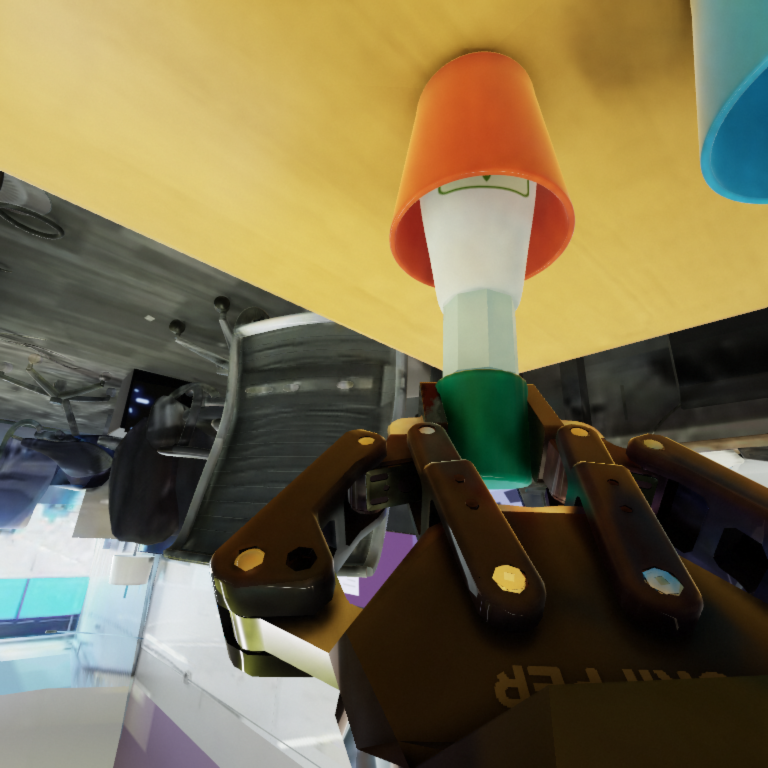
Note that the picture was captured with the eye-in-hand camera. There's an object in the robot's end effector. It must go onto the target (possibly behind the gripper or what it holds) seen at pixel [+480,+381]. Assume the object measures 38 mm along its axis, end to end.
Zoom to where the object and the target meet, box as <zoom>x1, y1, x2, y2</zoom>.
<zoom>400, 280, 580, 460</zoom>
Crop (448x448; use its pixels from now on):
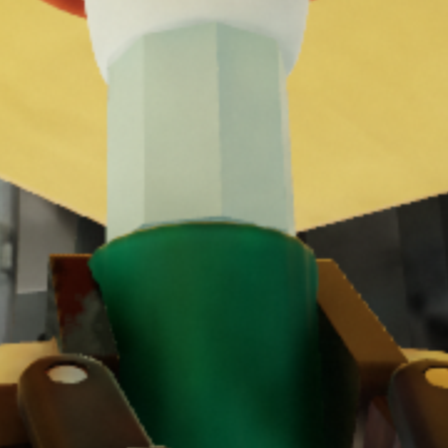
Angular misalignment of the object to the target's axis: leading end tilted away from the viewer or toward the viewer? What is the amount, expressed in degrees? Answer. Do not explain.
1° toward
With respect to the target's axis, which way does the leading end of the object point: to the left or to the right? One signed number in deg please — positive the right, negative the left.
0
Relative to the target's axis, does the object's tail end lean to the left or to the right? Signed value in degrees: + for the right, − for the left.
0
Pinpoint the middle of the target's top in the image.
(201, 252)
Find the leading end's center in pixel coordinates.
(198, 258)
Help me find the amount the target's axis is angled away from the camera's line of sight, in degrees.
69
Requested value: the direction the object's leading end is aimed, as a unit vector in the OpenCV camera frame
[0.05, -0.94, 0.34]
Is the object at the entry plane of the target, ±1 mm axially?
Yes
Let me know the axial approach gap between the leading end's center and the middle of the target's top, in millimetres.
0.8
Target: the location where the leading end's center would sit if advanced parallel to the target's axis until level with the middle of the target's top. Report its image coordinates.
(198, 253)
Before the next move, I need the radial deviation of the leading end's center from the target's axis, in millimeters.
0.6
